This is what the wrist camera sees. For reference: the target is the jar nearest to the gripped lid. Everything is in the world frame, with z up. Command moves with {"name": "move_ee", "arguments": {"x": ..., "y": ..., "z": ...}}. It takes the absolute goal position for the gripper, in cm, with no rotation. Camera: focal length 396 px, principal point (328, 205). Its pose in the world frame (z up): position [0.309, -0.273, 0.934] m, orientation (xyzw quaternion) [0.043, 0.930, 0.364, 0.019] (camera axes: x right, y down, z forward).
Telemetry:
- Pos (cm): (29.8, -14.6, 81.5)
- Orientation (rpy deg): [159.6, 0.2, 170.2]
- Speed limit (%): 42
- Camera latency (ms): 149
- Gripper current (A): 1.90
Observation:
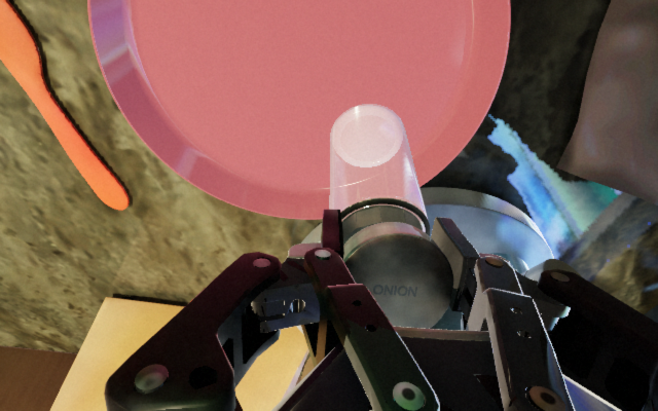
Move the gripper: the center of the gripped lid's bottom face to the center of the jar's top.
{"name": "move_ee", "arguments": {"x": 30.0, "y": -14.6, "z": 80.4}}
